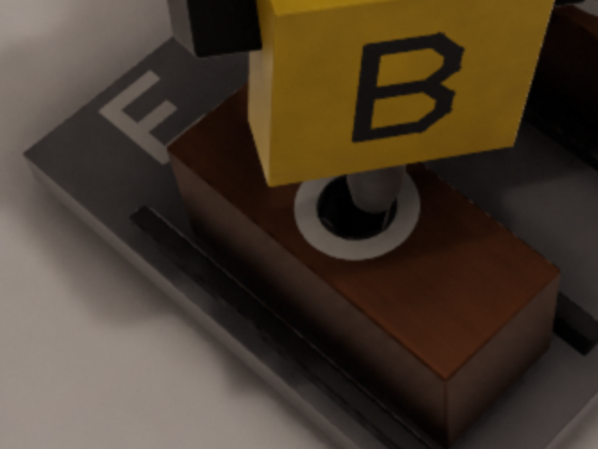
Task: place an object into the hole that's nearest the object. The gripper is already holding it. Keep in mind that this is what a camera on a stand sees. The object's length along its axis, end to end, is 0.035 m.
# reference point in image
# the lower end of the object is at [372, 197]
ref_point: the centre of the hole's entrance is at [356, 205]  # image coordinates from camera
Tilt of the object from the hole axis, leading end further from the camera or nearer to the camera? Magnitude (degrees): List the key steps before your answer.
Leading end at [372, 197]
20 mm back along its center line: [390, 74]
If it were straight, that would be at [361, 82]
The difference has a component of 6.4 px further from the camera
At about 8.19 px/mm, that's 6.4 / 8.19 = 0.8 mm
Its top leans asin(0.8 / 20) = 2° that way, so its leading end points nearer to the camera
Answer: Nearer, 2°
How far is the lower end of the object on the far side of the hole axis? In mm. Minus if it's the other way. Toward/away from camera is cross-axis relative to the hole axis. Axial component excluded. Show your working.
Leading end at [372, 197], hole at [356, 205]
Gap along the axis ≈ 2.0 mm
Pushed straight in, it lands at [373, 208]
Its miss has a component of 4.0 px nearer to the camera
Scale that way ≈ 7.55 px/mm
Offset = 4.0 / 7.55 = 0.5 mm
Answer: -0.5
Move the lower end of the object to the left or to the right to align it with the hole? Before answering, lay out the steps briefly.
Leading end at [372, 197], hole at [356, 205]
Gap along the axis ≈ 2.0 mm
Pushed straight in, it lands at [373, 208]
Its miss has a component of 16.3 px to the right
Scale that way ≈ 9.02 px/mm
Offset = 16.3 / 9.02 = 1.8 mm
Answer: Left
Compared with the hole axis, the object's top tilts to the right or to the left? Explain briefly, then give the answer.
Leading end at [372, 197]
20 mm back along its center line: [390, 74]
If it were straight, that would be at [361, 82]
The difference has a component of 30.1 px to the right
At about 10.36 px/mm, that's 30.1 / 10.36 = 2.9 mm
Its top leans asin(2.9 / 20) = 8° that way, so its leading end points to the left
Answer: Right
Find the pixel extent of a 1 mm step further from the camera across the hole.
7.5
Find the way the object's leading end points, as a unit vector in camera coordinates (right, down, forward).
[-0.11, 0.53, 0.84]
